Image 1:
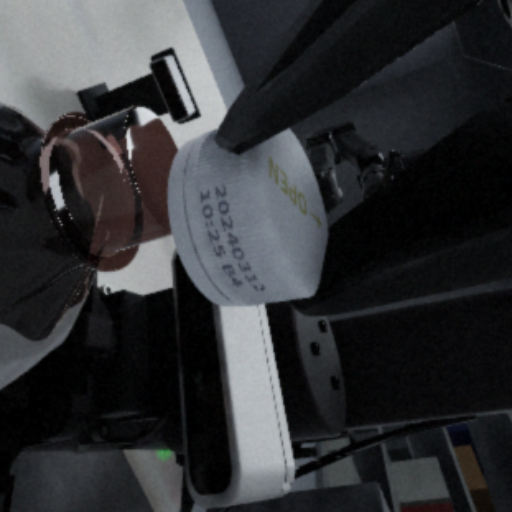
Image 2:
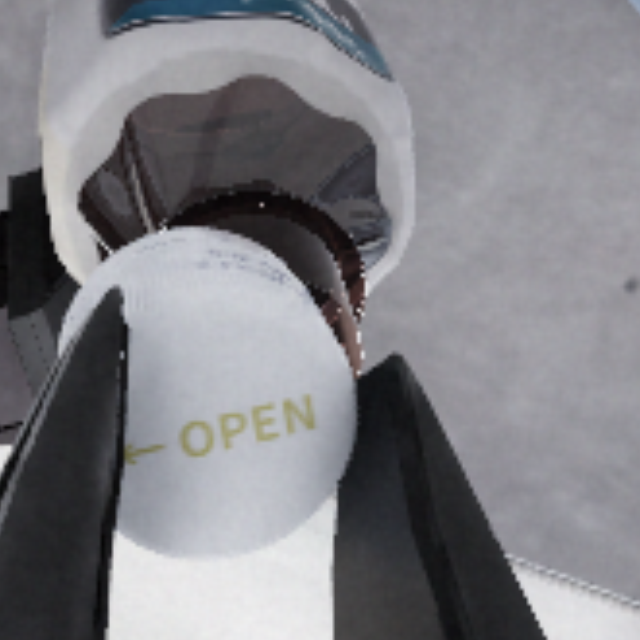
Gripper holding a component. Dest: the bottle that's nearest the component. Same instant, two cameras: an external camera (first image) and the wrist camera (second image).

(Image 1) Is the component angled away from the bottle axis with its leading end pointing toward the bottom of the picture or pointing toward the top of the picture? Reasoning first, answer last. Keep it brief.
Leading end at [218, 218]
10 mm back along its center line: [268, 206]
If it were straight, that would be at [271, 202]
The difference has a component of 2.0 px toward the bottom of the picture
At about 5.95 px/mm, that's 2.0 / 5.95 = 0.3 mm
Its rear end leans asin(0.3 / 10) = 2° that way, so its leading end points toward the top of the picture
=> up

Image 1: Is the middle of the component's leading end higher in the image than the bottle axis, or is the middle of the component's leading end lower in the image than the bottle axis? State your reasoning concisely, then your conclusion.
Leading end at [218, 218], bottle at [161, 167]
Gap along the axis ≈ 7.0 mm
Pushed straight on, it lands at [183, 228]
Its miss has a component of 65.1 px toward the bottom of the picture
Scale that way ≈ 5.49 px/mm
Offset = 65.1 / 5.49 = 11.9 mm
=> lower

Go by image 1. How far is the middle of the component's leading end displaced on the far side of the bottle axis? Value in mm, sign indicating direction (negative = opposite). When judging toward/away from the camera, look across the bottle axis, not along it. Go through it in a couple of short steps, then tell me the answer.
Image 1: leading end at [218, 218], bottle at [161, 167]
Image 2: leading end at [188, 352], bottle at [262, 361]
Let g be the gap along the axis, d the offset away from image 1's camera, and s the offset downward in image 1
s ≈ 11.9 mm
In image 1 it looks 6.5 mm out along the axis: 0.92 g + 0.38 d - 0.03 s = 6.5
In image 2 it looks -8.1 mm across the axis (right is positive): -0.79 d - 0.61 s = -8.1
Solving: g = 7.0 mm, d = 1.1 mm
=> +1.1

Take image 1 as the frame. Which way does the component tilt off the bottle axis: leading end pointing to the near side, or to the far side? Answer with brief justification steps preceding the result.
If it were straight, the component would be seen about 72° from end-on
It's seen about 60° from end-on
Its rear end leans 72 - 60 = 12° to the near side, so its leading end points to the far side
=> far side
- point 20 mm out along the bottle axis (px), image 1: [264, 131]
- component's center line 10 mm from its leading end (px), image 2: [206, 401]
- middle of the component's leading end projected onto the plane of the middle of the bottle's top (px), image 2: [184, 313]

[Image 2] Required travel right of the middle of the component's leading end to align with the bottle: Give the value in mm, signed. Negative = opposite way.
+8.5

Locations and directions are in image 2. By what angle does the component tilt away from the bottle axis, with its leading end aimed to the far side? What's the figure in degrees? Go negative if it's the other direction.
+9

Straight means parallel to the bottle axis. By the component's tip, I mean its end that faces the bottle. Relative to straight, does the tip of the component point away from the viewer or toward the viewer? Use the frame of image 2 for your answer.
away

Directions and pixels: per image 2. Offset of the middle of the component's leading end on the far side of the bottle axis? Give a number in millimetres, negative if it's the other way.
-8.3

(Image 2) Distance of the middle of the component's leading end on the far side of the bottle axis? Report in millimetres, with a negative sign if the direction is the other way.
-8.3
